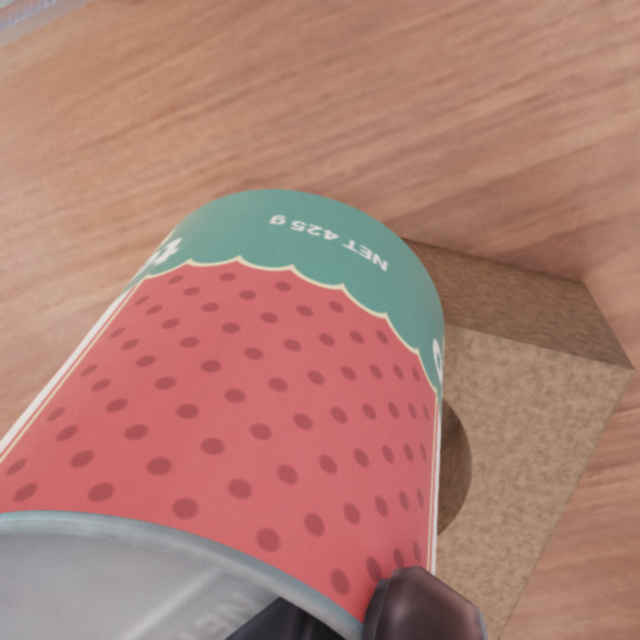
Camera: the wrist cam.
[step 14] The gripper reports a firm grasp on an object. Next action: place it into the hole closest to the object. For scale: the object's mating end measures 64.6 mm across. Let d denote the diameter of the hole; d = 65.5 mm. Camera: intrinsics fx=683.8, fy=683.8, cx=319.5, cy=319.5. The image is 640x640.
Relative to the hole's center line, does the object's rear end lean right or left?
left
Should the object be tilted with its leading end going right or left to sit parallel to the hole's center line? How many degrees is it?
2 degrees left
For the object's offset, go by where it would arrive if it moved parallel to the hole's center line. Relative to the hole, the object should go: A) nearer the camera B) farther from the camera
B
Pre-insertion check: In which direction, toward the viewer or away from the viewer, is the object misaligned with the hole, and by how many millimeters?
Toward the viewer, 38.4 mm
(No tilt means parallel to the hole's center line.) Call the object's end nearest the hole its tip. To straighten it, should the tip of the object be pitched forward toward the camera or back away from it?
The tip should be pitched back away from the camera.
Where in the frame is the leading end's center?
[292, 327]
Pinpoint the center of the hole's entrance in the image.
[336, 466]
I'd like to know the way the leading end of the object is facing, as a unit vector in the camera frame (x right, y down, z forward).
[0.17, -0.54, 0.82]
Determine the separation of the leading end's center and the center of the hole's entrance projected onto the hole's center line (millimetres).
5.6
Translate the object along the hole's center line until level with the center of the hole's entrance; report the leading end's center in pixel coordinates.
[295, 316]
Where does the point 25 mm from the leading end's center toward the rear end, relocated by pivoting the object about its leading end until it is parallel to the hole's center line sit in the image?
[271, 389]
